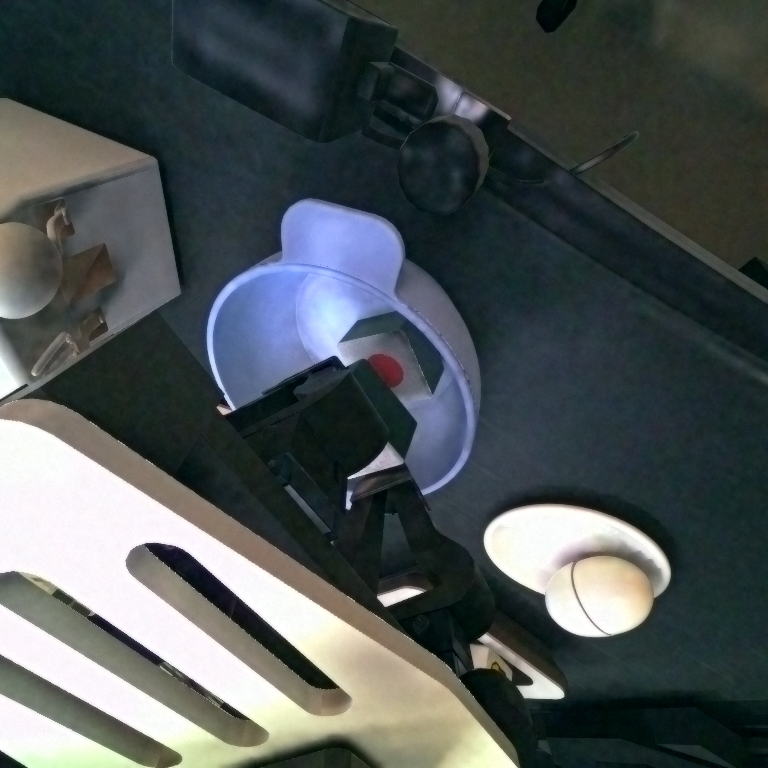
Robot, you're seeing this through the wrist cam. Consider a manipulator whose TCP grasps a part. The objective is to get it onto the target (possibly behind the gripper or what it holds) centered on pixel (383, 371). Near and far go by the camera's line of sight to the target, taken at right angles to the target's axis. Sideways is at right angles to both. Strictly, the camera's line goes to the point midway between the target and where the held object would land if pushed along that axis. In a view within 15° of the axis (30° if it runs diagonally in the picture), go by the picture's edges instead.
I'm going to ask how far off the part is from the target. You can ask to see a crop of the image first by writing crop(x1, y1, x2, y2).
crop(300, 300, 500, 500)
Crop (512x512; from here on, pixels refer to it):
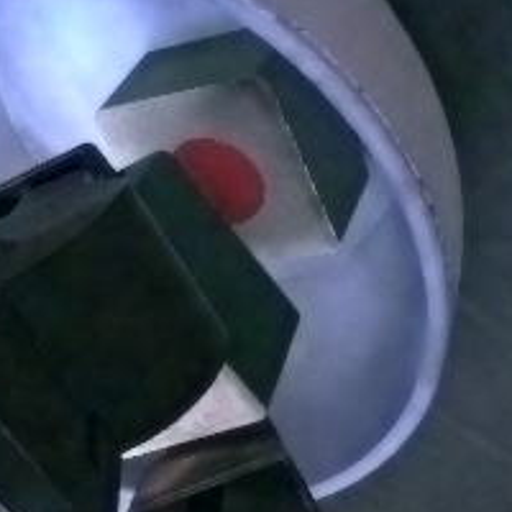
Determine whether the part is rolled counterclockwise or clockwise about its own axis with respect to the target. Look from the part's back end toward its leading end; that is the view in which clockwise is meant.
counterclockwise
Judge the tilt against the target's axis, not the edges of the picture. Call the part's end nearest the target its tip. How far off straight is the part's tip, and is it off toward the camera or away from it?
3°, away from the camera
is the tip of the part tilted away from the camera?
yes
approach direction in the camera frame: [0.36, -0.60, 0.71]
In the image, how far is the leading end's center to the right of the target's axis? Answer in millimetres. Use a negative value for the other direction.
0
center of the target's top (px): [214, 183]
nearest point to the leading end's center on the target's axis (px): [169, 255]
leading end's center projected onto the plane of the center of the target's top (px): [203, 197]
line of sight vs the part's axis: 46 degrees
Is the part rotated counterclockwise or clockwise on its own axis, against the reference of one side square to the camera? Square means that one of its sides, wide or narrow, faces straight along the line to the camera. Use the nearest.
clockwise
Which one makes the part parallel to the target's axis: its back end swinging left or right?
left
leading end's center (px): [157, 268]
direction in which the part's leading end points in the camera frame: [0.30, -0.60, 0.75]
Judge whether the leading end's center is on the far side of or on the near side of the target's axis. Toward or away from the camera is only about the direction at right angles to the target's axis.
far side
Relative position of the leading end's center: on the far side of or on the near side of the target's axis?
far side
